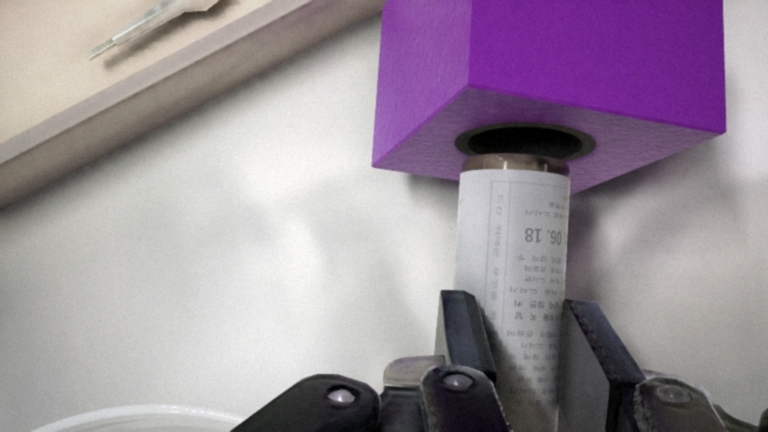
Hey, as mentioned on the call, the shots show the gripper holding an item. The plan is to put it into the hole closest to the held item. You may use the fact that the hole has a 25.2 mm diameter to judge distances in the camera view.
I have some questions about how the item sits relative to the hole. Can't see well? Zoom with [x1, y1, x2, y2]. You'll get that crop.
[330, 12, 750, 432]
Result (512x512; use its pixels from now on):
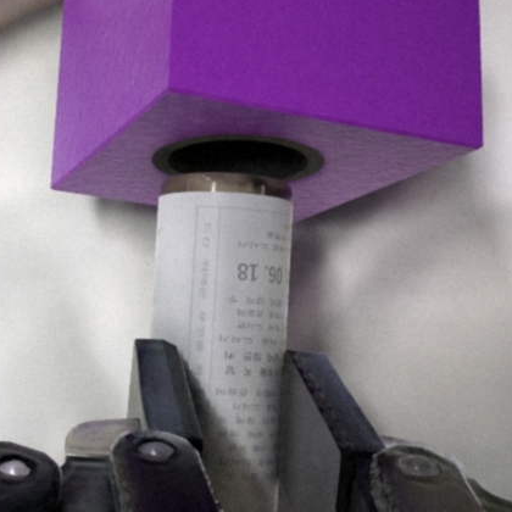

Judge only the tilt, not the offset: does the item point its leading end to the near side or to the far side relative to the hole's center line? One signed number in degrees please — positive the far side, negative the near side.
-8

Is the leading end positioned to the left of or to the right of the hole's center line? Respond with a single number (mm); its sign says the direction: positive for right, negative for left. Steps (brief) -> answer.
Leading end at (226, 181), hole at (236, 162)
Gap along the axis ≈ 3.6 mm
Pushed straight in, it lands at (226, 162)
Its miss has a component of 9.8 px left
Scale that way ≈ 5.56 px/mm
Offset = 9.8 / 5.56 = 1.8 mm
Answer: -1.8

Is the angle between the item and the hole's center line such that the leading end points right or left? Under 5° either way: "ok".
ok
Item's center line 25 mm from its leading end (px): (218, 318)
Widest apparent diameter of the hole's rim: 141 px
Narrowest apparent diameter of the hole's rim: 43 px
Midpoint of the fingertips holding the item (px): (222, 394)
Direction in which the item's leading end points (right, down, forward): [0.07, -0.99, 0.08]
